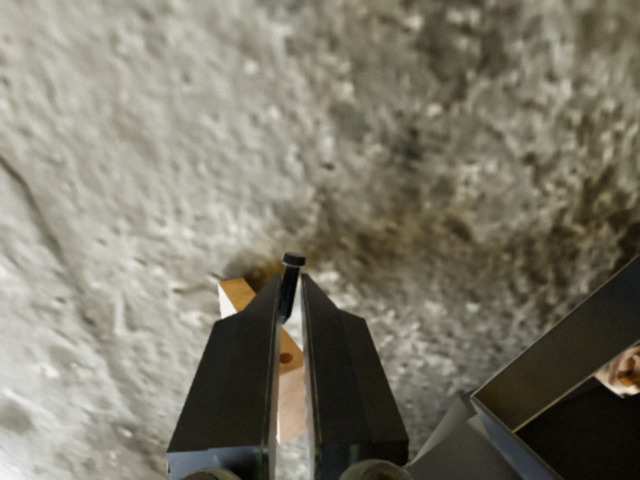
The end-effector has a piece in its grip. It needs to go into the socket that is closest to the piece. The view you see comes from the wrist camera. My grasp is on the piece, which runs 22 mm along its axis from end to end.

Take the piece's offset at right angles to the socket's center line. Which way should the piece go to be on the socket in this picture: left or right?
right
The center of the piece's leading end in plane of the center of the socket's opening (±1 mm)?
No
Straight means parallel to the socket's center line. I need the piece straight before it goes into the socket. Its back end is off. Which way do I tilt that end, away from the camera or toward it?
Toward the camera.
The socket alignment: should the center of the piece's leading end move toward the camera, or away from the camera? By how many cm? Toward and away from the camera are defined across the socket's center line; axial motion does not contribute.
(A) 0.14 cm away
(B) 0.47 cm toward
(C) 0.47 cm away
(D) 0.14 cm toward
C
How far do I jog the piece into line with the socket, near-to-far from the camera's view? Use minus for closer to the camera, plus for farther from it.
+4.7 mm
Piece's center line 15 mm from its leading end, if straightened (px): [280, 280]
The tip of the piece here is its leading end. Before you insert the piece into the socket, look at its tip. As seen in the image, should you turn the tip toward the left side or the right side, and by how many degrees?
The right side, 12 degrees
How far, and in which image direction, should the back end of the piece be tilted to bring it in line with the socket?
12° to the left
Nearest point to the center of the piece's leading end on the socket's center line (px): [284, 315]
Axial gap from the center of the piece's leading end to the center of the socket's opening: 1.68 cm
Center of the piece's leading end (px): [282, 324]
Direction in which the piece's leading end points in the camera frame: [-0.19, 0.98, 0.11]
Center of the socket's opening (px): [285, 358]
